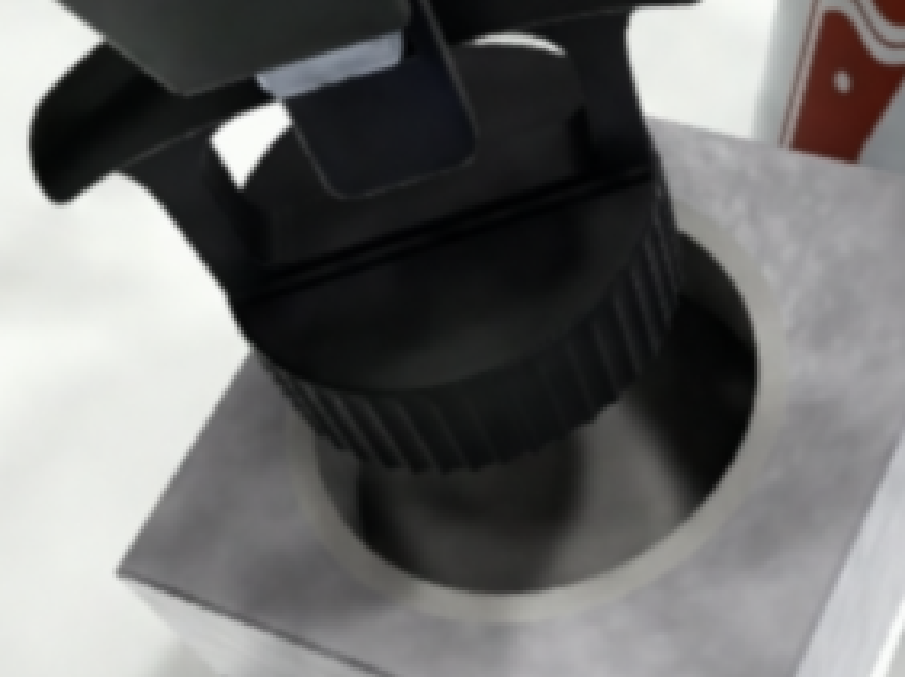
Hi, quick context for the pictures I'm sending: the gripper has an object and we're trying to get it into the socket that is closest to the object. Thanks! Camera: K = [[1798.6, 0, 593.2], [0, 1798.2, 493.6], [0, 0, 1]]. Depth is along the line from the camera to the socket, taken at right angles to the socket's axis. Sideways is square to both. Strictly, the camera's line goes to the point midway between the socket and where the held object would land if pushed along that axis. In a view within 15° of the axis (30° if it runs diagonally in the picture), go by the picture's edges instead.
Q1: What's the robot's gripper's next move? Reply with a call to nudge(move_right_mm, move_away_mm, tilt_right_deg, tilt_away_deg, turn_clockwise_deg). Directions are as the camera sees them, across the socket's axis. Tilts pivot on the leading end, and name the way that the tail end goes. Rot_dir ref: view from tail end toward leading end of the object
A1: nudge(1.8, -17.5, 0, -4, 0)
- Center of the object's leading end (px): (475, 297)
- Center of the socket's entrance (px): (530, 386)
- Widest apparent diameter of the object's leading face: 424 px
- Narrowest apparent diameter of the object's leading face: 315 px
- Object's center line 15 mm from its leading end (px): (447, 237)
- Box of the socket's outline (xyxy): [313, 200, 757, 594]
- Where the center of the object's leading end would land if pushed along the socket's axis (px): (482, 310)
